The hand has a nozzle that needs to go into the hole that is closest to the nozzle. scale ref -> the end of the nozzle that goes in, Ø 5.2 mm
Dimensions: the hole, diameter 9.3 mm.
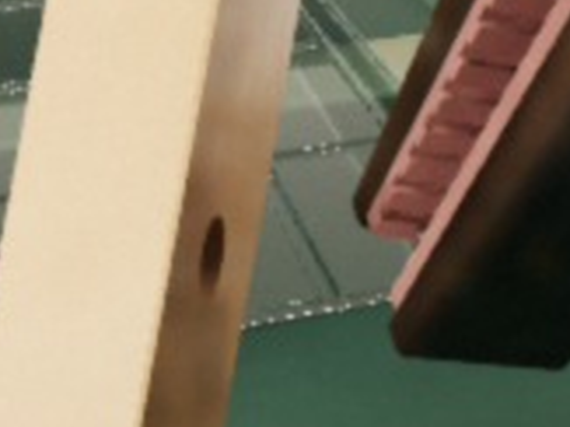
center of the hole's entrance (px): (212, 257)
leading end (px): (413, 249)
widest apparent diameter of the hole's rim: 87 px
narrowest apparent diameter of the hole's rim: 22 px
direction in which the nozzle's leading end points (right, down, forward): [-0.96, -0.17, 0.21]
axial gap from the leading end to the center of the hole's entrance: 20.7 mm
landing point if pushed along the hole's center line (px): (235, 223)
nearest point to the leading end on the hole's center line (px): (402, 286)

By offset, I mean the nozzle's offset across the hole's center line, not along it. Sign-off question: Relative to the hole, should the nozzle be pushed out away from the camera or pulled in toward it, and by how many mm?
In toward the camera, 8.1 mm

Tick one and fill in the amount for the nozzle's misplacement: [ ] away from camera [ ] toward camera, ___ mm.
Away from camera, 8.1 mm
